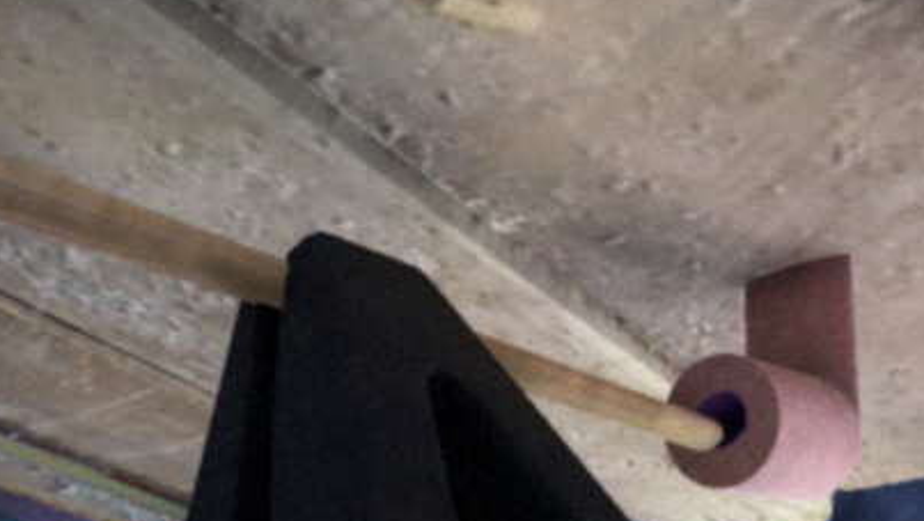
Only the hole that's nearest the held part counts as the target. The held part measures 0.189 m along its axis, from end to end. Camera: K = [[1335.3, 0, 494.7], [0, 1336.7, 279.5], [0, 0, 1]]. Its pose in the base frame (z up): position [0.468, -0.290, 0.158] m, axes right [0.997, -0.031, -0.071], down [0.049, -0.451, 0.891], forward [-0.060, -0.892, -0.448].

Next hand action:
Swing the held part's rear end 4° toward the bottom of the picture, pivoting on its leading end. Move the held part 2.1 mm toward the top of the picture. Then push it straight in.
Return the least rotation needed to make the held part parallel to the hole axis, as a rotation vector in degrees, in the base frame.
[3, 2, 2]
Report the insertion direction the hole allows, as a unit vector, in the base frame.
[0.61, -0.76, -0.20]
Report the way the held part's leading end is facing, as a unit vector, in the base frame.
[0.59, -0.79, -0.14]
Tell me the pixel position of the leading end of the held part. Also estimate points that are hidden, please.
[708, 435]
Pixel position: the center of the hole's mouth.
[719, 420]
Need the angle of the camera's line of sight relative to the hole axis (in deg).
32°
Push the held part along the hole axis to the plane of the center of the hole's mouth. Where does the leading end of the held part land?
[712, 436]
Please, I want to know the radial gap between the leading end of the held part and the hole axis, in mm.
2.1 mm
